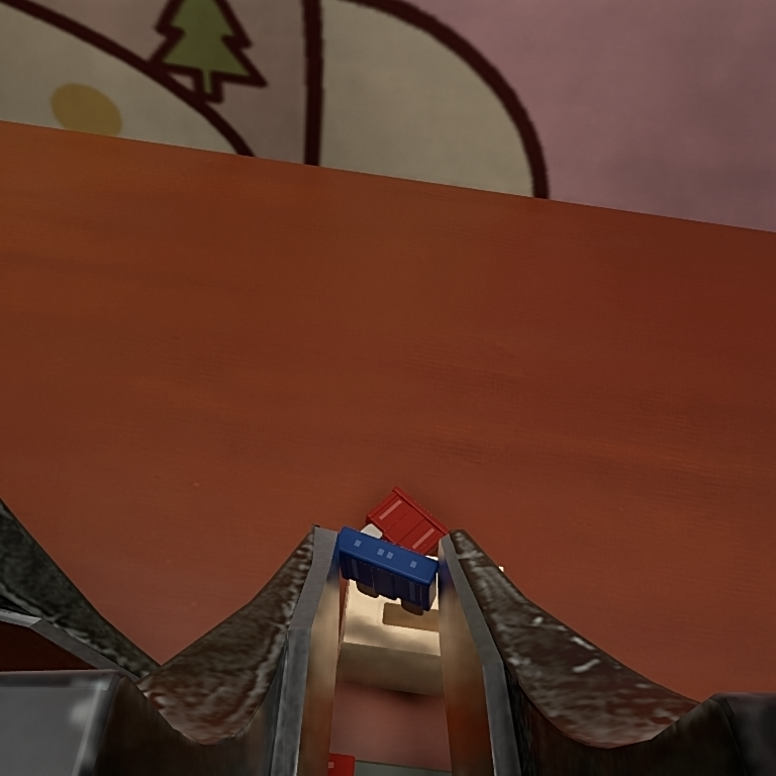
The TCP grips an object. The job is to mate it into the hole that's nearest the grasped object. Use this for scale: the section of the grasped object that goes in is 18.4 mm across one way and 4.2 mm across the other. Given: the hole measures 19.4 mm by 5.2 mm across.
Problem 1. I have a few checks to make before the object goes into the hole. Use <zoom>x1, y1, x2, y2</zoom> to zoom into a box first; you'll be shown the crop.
<zoom>210, 416, 570, 776</zoom>
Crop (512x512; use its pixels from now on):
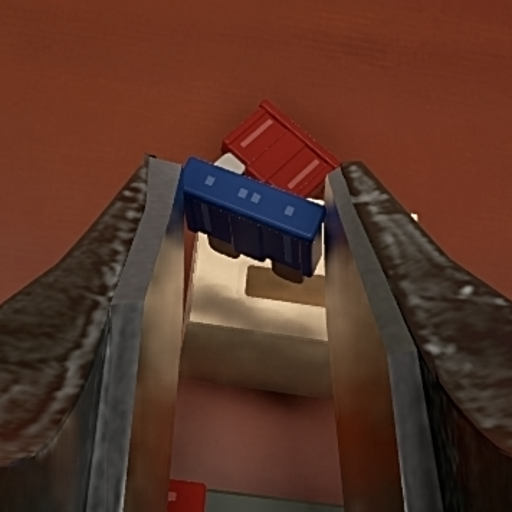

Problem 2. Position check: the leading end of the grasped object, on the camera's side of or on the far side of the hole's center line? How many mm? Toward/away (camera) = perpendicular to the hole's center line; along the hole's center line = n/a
7.3 mm to the camera's side

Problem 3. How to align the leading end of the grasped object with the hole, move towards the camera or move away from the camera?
Away

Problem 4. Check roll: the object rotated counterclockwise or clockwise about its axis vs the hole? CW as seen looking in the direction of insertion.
Clockwise

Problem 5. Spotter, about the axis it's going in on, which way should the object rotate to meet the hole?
Counterclockwise

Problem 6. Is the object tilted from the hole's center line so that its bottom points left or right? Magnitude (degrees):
10° right

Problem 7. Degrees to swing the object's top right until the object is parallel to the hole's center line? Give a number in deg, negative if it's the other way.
10

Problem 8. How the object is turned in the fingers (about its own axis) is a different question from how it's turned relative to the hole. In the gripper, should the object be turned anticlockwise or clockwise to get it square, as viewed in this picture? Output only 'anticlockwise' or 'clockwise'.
anticlockwise

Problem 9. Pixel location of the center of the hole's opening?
(309, 289)

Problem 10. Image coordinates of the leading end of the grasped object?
(256, 266)

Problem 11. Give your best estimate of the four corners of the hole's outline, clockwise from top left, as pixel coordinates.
(247, 264), (372, 282), (371, 314), (244, 295)

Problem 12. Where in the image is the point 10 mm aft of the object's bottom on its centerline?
(253, 232)

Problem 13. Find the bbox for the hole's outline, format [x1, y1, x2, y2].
[244, 264, 372, 314]

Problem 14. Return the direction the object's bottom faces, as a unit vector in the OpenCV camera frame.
[0.05, 0.65, 0.76]

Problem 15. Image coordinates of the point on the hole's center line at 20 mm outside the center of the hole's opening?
(332, 226)

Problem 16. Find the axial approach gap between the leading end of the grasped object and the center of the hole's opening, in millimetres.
15.8

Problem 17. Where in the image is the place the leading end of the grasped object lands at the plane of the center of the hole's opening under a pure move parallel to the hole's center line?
(243, 313)

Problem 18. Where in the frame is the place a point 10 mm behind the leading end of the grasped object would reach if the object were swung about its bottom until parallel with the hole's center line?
(266, 232)
